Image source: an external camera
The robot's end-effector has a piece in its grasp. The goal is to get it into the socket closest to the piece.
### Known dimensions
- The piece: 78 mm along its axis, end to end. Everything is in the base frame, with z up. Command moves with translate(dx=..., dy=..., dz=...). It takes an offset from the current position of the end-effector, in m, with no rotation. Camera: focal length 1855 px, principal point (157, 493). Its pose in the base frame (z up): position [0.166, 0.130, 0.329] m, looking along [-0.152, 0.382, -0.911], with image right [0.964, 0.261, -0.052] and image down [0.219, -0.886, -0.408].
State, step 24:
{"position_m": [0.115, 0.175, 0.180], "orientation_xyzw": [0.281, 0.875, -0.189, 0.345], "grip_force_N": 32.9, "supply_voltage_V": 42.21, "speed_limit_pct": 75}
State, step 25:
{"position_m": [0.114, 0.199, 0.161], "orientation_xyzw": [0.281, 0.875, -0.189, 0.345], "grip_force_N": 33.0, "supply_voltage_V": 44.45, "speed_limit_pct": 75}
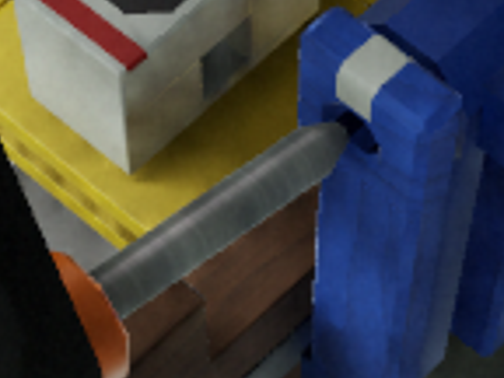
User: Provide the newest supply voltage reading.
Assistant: 44.45 V
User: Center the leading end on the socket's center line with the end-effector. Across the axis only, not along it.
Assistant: translate(dx=0.000, dy=0.000, dz=-0.003)
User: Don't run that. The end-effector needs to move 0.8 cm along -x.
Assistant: translate(dx=-0.008, dy=0.000, dz=0.000)
